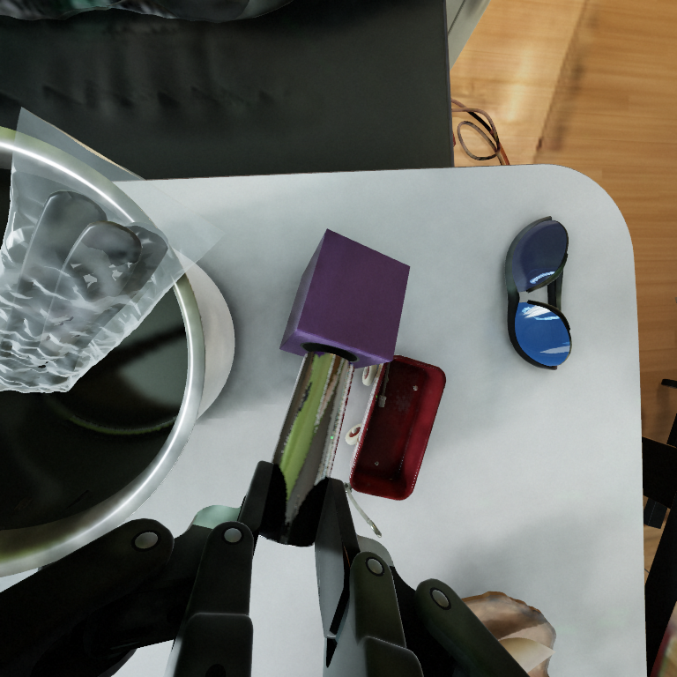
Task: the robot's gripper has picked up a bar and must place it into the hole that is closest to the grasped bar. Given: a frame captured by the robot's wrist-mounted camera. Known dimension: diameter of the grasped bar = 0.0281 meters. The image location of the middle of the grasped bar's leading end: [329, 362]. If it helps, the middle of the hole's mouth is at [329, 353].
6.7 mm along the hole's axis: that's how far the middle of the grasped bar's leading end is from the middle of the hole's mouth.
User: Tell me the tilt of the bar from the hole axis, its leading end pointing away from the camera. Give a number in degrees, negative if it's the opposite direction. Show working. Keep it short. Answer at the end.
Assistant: If it were straight, the bar would be seen about 80° from end-on
It's seen about 70° from end-on
Its back end leans 80 - 70 = 10° toward the camera, so its leading end points away from the camera
Answer: 10
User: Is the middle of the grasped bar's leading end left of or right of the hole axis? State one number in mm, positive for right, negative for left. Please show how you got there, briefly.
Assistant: Leading end at [329, 362], hole at [329, 353]
Gap along the axis ≈ 6.7 mm
Pushed straight in, it lands at [332, 351]
Its miss has a component of 2.1 px right
Scale that way ≈ 1.79 px/mm
Offset = 2.1 / 1.79 = 1.2 mm
Answer: 1.2
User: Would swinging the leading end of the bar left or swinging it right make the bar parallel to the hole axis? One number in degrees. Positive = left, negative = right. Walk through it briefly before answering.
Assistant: Leading end at [329, 362]
50 mm back along its center line: [302, 462]
If it were straight, that would be at [304, 460]
The difference has a component of 2.0 px left
At about 2.11 px/mm, that's 2.0 / 2.11 = 0.9 mm
Its back end leans asin(0.9 / 50) = 1° that way, so its leading end points right
Answer: 1
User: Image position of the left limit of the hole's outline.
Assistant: [302, 346]
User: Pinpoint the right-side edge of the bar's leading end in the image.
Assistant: [354, 369]
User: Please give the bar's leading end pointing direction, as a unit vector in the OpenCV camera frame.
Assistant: [0.24, -0.87, 0.43]
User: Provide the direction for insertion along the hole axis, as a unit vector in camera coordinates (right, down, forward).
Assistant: [0.23, -0.93, 0.28]
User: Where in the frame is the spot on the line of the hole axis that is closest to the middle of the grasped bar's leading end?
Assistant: [326, 364]
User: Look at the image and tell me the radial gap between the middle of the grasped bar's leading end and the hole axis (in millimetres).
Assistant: 6.4
